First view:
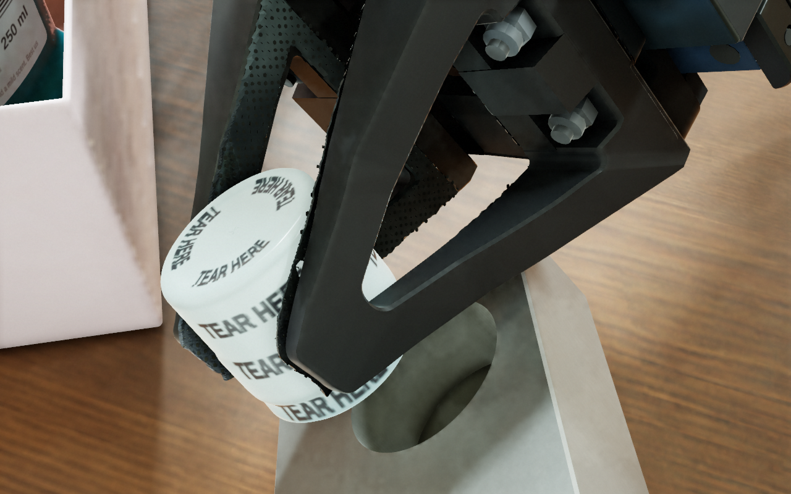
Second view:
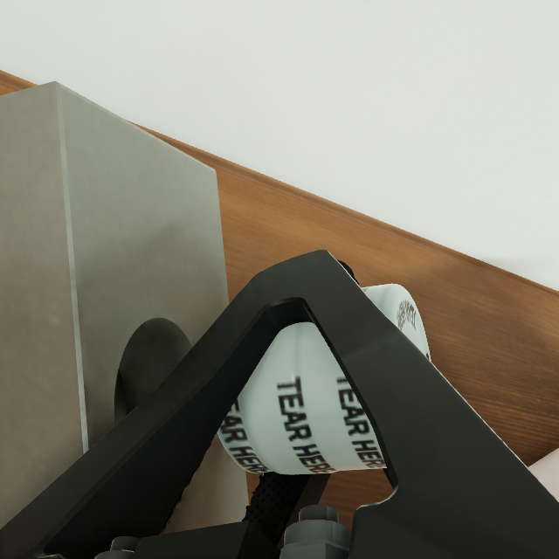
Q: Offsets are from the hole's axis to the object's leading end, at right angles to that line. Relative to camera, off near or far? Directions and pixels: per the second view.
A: Far

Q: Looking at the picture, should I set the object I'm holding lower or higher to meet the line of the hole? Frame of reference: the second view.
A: lower

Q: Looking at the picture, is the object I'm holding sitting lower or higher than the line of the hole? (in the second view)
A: higher

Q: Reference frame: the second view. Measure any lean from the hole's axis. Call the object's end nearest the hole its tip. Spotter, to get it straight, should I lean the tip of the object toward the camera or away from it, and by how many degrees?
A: Toward the camera, 8°
